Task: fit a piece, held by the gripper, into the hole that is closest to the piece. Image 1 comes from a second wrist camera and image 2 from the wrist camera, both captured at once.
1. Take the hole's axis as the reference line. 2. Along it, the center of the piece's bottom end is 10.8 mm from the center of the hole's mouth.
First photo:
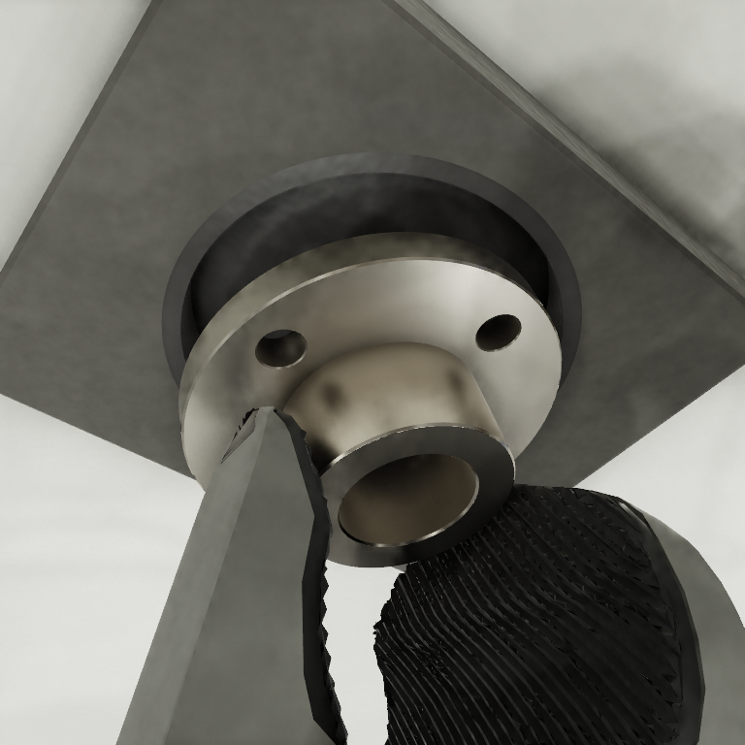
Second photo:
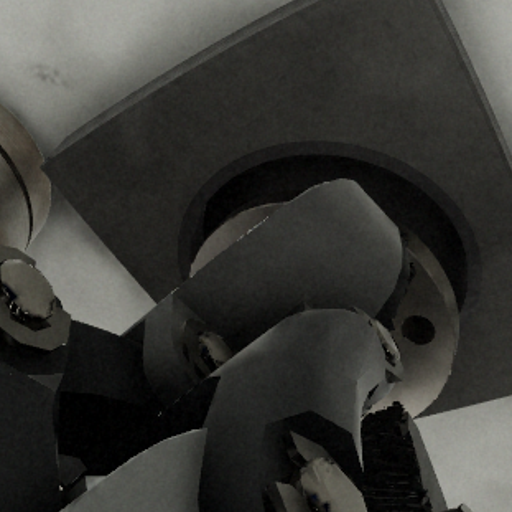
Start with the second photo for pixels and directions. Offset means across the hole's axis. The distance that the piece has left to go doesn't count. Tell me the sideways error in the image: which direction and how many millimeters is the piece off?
Right, 1 mm
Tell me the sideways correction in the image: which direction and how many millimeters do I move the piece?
Left, 1 mm
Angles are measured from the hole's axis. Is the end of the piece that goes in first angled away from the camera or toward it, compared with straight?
away
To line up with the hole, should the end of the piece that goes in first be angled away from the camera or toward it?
toward
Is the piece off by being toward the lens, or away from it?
Away from the lens, 1 mm.
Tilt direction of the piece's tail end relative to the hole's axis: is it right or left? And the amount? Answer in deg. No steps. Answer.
left, 11 deg
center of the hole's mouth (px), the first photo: x=373, y=348
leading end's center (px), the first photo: x=370, y=390
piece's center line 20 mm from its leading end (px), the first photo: x=405, y=493
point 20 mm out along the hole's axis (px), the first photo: x=378, y=435
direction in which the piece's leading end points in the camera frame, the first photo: [-0.24, -0.67, 0.70]
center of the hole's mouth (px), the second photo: x=326, y=279
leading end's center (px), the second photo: x=322, y=315
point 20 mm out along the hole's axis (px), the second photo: x=313, y=344
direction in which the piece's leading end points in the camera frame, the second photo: [0.29, -0.58, 0.76]
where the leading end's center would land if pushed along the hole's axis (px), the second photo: x=329, y=281
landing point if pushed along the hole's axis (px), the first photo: x=368, y=346
